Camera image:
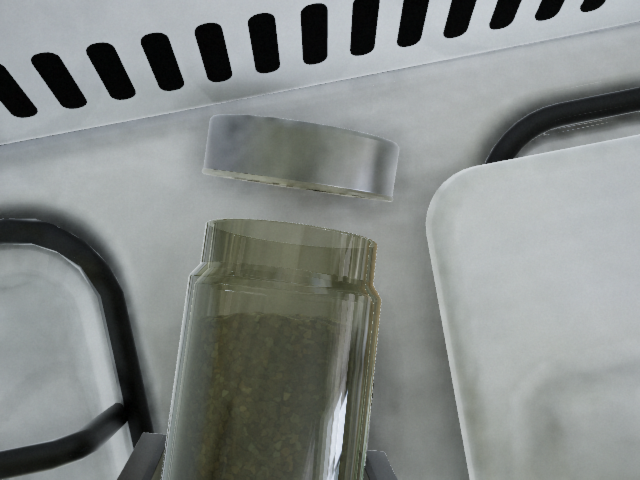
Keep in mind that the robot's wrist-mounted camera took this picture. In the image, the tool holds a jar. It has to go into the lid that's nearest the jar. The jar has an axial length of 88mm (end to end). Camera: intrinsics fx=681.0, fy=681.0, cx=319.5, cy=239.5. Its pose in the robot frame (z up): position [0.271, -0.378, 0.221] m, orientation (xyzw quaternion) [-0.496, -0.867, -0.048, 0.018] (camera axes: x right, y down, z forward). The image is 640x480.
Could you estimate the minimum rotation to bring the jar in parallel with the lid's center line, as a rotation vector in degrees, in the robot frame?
[-4, 10, -1]

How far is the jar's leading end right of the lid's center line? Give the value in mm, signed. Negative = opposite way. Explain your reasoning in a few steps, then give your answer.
Leading end at (292, 233), lid at (297, 186)
Gap along the axis ≈ 11.1 mm
Pushed straight in, it lands at (298, 187)
Its miss has a component of 1.5 px right
Scale that way ≈ 4.23 px/mm
Offset = 1.5 / 4.23 = 0.4 mm
So: 0.4

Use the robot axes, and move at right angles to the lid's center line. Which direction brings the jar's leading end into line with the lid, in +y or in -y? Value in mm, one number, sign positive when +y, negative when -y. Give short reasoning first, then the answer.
Move right ≈ -0.4 mm, along [-0.38, 0.92, 0.04]
Move away from the camera ≈ 2.8 mm, along [-0.02, 0.04, -1.00]
y: -0.4 × 0.92 + 2.8 × 0.04 = -0.3 mm
So: -0.3

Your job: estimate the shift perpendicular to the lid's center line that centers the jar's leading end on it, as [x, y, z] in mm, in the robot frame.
[0.1, -0.2, -2.8]

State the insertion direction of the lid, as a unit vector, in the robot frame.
[-0.92, -0.38, 0.01]

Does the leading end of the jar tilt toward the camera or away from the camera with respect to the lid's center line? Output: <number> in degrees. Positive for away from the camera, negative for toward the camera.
11
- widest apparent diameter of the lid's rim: 173 px
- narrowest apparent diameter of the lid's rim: 4 px
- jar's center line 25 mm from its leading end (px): (279, 340)
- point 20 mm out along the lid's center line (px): (285, 269)
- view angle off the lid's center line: 89°
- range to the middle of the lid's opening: 16.3 cm
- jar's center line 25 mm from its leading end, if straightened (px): (277, 337)
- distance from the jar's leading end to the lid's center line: 2.8 mm
